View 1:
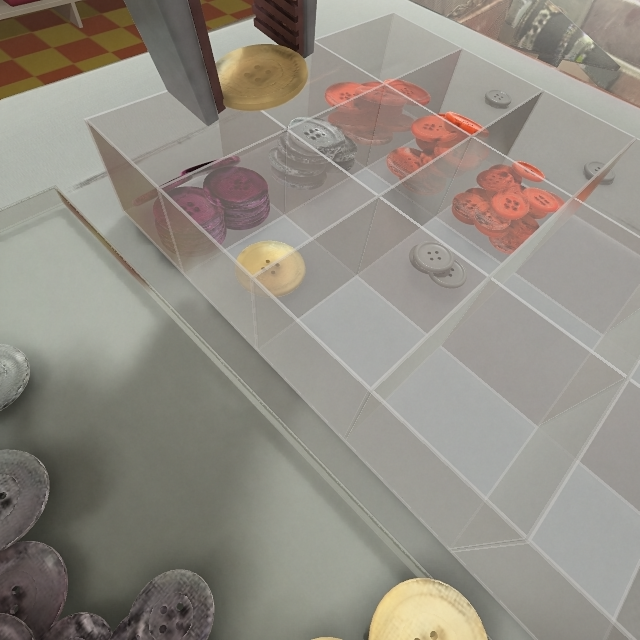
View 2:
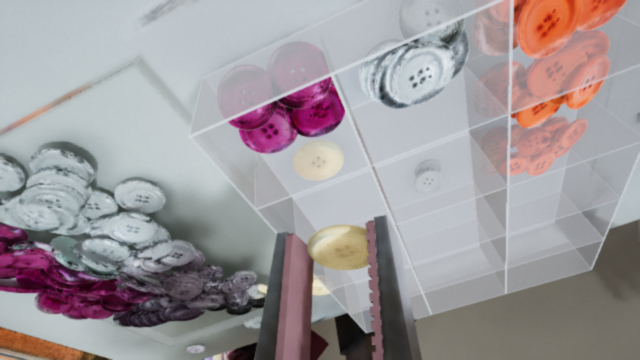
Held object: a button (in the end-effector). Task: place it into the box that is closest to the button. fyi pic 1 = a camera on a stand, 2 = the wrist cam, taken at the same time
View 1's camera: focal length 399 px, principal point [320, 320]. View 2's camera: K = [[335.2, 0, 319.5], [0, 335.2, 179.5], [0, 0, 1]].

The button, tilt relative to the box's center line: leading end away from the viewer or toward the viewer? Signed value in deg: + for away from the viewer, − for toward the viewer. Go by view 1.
4
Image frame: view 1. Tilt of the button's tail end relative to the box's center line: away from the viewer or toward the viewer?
toward
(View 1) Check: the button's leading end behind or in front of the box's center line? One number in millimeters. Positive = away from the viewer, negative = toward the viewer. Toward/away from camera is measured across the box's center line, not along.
16.1
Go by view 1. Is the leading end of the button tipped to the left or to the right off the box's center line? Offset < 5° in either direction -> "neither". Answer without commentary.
right
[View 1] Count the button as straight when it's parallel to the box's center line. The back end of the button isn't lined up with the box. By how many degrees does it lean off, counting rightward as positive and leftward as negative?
-10°
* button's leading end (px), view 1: [259, 81]
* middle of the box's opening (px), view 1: [272, 192]
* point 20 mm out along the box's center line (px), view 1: [271, 138]
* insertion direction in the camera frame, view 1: [-0.10, 0.53, 0.84]
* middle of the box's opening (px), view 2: [329, 217]
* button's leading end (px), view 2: [344, 245]
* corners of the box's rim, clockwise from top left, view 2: [256, 209], [369, 167], [393, 225], [299, 257]
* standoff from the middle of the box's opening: 27.6 mm
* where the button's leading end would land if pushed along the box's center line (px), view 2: [333, 195]
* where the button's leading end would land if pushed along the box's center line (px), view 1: [261, 161]
